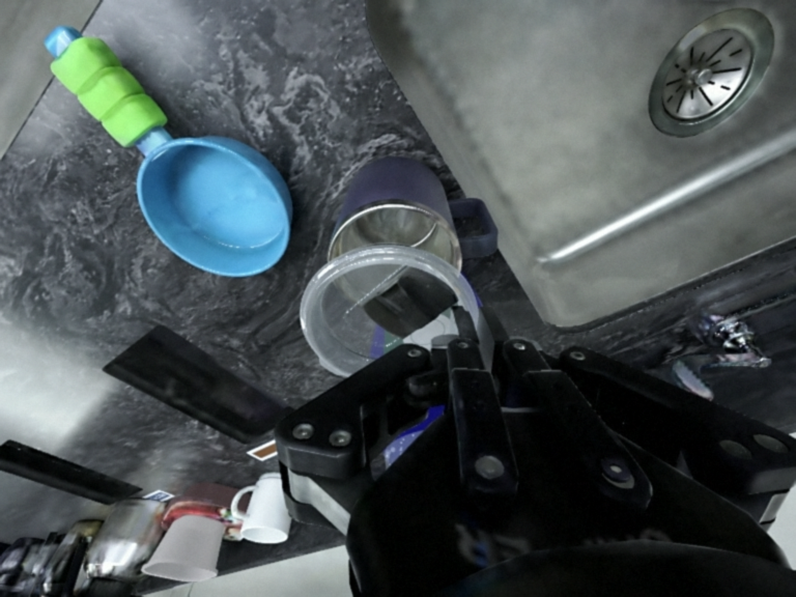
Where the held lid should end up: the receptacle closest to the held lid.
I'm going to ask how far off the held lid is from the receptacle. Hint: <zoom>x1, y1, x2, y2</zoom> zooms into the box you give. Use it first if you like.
<zoom>290, 130, 560, 400</zoom>
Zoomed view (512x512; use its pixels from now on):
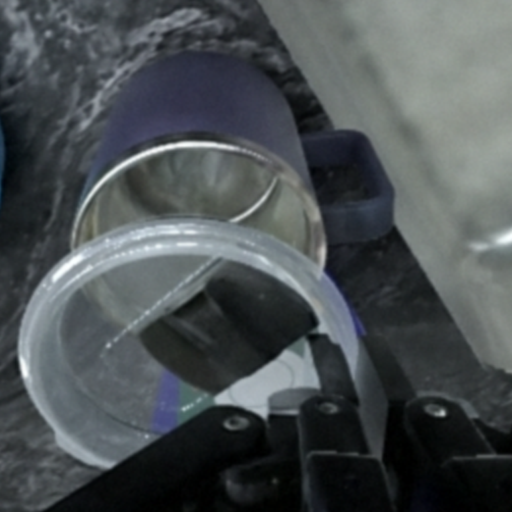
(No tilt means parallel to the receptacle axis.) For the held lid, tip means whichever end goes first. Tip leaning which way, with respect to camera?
Away from the camera.
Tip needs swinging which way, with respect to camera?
Toward the camera.
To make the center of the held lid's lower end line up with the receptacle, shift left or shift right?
right
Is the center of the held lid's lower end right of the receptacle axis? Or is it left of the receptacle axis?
left
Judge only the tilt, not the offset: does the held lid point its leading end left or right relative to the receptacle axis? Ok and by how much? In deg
0 degrees
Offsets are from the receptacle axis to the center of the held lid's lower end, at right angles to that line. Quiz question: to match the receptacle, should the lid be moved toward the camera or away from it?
Away from it
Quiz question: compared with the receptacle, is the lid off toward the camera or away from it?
Toward it
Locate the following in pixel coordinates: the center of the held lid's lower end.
(189, 336)
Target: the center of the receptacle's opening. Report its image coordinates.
(198, 261)
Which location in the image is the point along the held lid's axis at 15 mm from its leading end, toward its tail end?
(188, 371)
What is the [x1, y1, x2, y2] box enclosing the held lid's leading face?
[51, 212, 328, 432]
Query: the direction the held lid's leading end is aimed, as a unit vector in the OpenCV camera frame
[0.01, -0.60, 0.80]
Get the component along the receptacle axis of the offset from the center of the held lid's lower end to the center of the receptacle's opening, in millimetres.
51.6 mm
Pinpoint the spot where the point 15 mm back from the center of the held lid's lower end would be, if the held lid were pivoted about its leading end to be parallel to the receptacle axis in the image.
(188, 372)
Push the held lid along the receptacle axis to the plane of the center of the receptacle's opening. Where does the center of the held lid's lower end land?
(193, 240)
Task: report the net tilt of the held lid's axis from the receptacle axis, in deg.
2 degrees
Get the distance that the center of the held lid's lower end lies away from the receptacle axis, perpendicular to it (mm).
9.0 mm
